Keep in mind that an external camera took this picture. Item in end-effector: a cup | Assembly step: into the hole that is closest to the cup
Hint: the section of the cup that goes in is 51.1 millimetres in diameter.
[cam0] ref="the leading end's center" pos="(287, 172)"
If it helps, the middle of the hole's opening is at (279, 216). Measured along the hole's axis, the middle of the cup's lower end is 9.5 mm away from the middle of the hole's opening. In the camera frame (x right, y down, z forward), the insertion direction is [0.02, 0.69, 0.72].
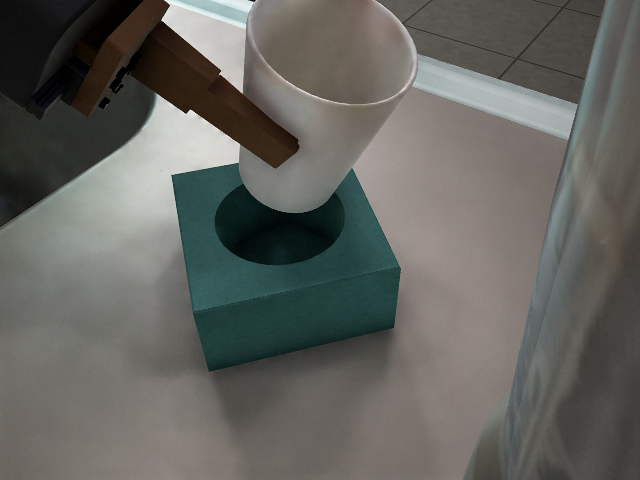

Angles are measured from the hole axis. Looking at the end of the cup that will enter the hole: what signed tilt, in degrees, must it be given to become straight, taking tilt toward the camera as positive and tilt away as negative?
14°
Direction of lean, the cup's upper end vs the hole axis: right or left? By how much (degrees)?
15° right
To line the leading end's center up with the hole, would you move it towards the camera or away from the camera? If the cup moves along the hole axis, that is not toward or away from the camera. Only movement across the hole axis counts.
towards
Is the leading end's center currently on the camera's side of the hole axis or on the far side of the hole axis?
far side
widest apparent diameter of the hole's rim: 131 px
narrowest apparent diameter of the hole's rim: 90 px
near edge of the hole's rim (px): (283, 265)
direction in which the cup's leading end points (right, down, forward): [-0.26, 0.50, 0.83]
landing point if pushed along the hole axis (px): (289, 188)
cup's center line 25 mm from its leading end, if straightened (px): (284, 125)
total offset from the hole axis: 18.6 mm
